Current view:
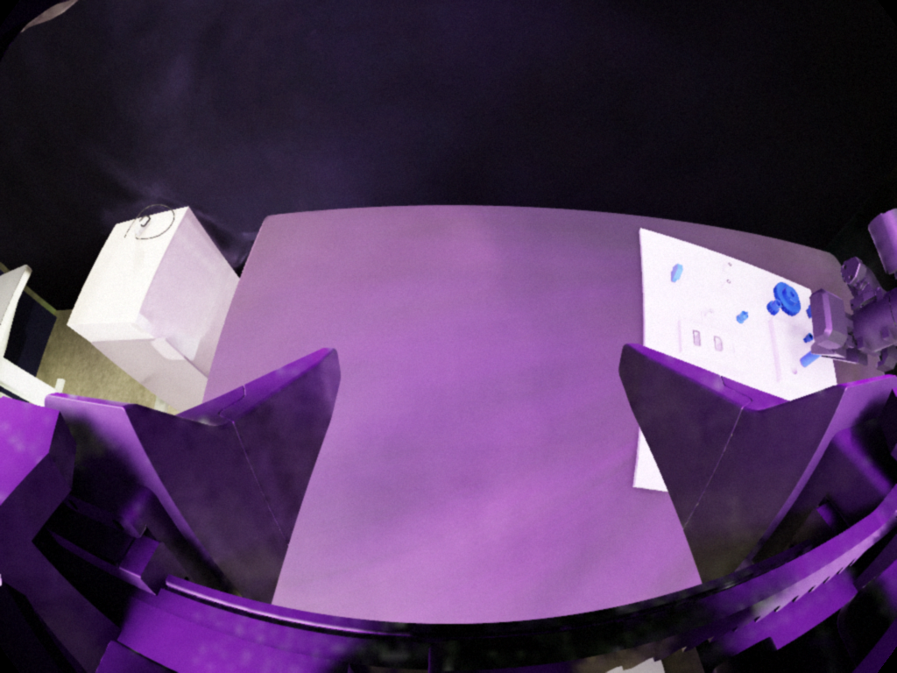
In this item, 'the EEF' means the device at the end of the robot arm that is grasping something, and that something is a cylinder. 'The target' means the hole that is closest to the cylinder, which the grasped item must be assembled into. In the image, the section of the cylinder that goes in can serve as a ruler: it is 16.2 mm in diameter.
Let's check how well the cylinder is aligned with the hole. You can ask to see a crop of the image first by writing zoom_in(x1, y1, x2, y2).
zoom_in(760, 320, 860, 420)
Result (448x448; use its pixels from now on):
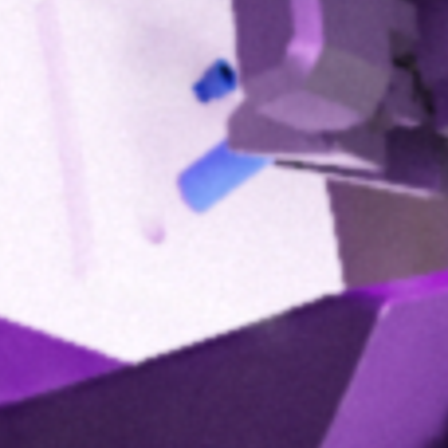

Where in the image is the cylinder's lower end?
(191, 193)

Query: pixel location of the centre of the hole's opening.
(150, 219)

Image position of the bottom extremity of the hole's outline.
(161, 242)

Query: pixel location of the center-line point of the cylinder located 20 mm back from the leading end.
(231, 162)

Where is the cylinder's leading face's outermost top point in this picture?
(180, 171)

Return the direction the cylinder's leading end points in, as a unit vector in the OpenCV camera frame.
[0.00, 0.51, 0.86]

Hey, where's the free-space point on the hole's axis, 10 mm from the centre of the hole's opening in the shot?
(169, 207)

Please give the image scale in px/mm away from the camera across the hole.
1.7

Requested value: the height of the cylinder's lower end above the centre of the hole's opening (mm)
22.5 mm

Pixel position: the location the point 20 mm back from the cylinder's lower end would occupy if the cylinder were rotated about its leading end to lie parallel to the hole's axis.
(231, 165)

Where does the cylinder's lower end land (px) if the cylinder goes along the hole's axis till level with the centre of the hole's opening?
(148, 222)

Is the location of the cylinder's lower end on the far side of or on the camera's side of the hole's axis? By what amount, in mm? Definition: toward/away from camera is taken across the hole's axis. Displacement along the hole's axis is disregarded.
Hard to tell from this view: probably between 6.0 mm to the camera's side and 4.0 mm to the far side. I'd look again from closer, or from another side.
